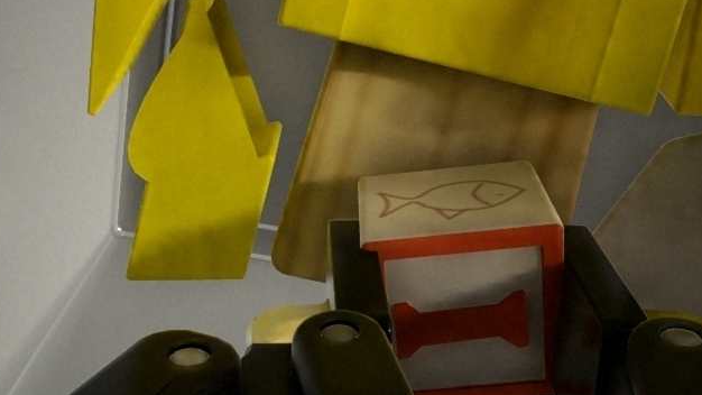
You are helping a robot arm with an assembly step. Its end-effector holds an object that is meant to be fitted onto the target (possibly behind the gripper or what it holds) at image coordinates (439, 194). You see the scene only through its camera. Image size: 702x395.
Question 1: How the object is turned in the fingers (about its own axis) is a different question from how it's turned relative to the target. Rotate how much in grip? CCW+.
-8°
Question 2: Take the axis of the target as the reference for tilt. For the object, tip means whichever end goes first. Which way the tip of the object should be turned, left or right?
It should be turned to the right.
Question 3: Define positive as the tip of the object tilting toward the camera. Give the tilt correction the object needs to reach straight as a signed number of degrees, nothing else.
4
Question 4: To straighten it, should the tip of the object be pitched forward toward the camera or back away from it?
The tip should be pitched forward toward the camera.
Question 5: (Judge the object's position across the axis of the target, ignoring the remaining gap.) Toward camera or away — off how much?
4.1 mm away from the camera.
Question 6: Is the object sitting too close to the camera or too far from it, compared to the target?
Too far
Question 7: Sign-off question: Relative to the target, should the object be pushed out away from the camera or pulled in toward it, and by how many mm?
In toward the camera, 4.1 mm
